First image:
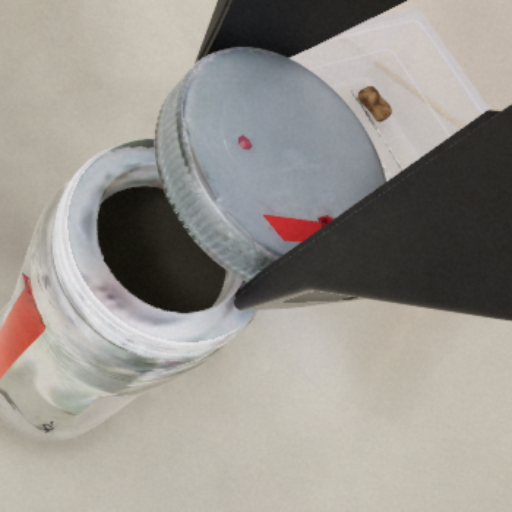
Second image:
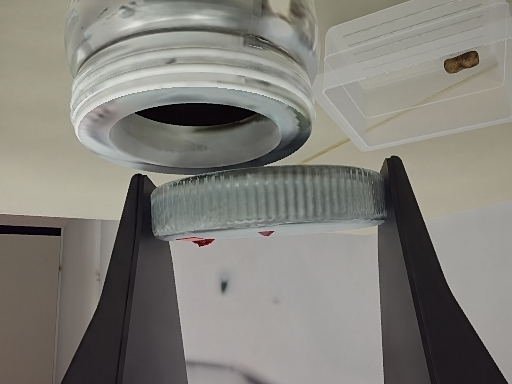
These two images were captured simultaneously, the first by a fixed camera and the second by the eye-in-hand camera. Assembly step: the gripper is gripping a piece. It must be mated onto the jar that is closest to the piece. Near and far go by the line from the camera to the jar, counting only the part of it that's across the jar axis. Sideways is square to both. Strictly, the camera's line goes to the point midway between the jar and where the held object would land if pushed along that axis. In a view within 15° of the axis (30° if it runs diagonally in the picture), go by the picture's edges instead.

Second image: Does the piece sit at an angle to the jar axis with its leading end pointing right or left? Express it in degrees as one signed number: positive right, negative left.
-1.1

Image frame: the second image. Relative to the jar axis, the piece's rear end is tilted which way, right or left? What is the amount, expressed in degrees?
right, 1.1°

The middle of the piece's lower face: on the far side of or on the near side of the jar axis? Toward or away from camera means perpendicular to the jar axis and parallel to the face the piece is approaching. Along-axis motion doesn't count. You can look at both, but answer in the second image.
far side

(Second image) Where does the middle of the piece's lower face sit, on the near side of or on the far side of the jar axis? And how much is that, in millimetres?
far side, 18 mm

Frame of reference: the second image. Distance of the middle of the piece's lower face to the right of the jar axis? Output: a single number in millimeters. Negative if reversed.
14

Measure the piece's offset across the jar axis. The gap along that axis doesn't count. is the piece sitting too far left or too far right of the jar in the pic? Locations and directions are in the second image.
too far right

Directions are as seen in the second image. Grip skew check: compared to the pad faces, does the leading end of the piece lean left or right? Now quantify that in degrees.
left, 0.9°

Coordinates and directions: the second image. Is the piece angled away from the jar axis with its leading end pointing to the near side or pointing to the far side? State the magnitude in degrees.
near side, 7.2°

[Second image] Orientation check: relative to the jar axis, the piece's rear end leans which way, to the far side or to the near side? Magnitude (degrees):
far side, 7.2°
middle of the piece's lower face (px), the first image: (262,176)
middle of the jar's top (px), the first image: (175,234)
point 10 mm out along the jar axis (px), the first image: (195,212)
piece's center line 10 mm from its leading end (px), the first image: (292,153)
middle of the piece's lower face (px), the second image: (266,187)
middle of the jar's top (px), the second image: (197,141)
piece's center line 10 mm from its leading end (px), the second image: (269,230)
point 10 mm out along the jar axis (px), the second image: (198,190)
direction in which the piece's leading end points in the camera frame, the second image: [-0.07, -0.99, 0.14]
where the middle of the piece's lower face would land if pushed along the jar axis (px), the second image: (265,167)
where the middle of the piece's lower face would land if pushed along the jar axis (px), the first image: (251,187)

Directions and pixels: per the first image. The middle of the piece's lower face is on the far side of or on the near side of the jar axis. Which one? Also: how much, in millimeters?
far side, 23 mm

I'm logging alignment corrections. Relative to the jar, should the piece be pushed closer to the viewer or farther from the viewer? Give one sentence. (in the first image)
It should be pushed closer to the viewer.
